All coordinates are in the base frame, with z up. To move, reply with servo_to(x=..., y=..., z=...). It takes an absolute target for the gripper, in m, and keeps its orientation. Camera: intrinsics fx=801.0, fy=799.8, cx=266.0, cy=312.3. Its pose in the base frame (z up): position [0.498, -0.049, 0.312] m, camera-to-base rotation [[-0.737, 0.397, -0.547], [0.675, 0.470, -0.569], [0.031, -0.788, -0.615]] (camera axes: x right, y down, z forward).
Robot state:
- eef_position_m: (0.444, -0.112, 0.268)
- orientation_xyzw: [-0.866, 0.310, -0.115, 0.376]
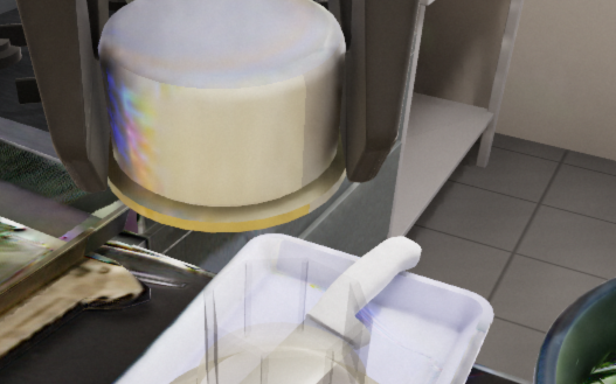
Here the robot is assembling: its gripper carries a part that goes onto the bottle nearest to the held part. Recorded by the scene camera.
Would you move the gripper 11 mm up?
servo_to(x=0.444, y=-0.112, z=0.279)

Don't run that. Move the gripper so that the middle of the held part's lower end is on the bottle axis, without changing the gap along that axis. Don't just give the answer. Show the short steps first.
Now at (0.444, -0.112, 0.268)
Move by (-0.004, 0.009, 0.000)
x: 0.444 - 0.004 = 0.440
y: -0.112 + 0.009 = -0.103
z: 0.268 + 0.000 = 0.268
=> servo_to(x=0.440, y=-0.103, z=0.268)
